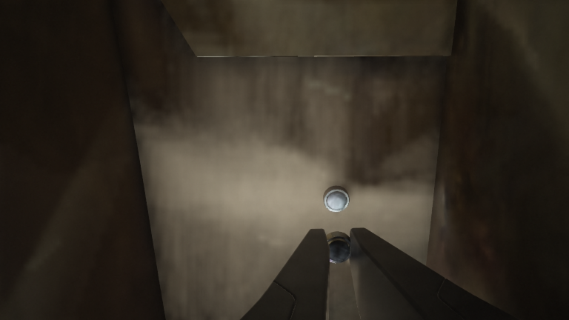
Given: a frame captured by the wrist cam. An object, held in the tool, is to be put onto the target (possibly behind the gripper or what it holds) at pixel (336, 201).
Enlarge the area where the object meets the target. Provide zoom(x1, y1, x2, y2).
zoom(290, 180, 390, 280)
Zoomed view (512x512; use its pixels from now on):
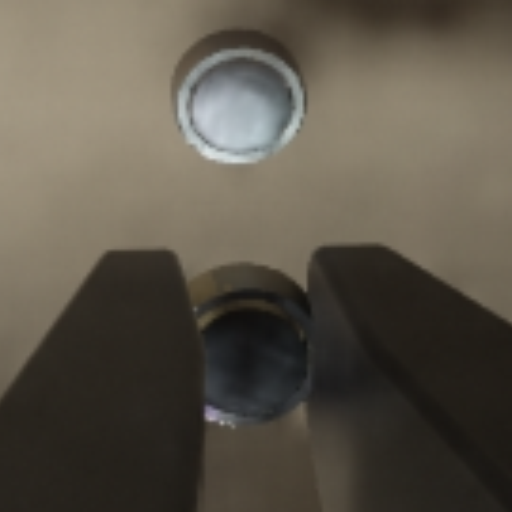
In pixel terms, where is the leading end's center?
(239, 331)
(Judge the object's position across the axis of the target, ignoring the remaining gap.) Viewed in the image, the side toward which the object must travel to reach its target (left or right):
Right
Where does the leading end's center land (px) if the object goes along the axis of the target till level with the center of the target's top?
(208, 164)
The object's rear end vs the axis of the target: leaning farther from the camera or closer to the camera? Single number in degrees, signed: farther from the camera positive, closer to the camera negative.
-3.5
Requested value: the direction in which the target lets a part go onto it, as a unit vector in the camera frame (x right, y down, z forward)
[0.03, -0.33, 0.95]
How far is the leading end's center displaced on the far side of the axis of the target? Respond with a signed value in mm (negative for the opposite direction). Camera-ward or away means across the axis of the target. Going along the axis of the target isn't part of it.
3.4
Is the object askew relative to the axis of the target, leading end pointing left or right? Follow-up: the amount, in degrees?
2.3° left
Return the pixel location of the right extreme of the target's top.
(307, 97)
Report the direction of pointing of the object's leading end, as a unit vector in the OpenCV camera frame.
[0.01, -0.26, 0.97]
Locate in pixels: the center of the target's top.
(241, 110)
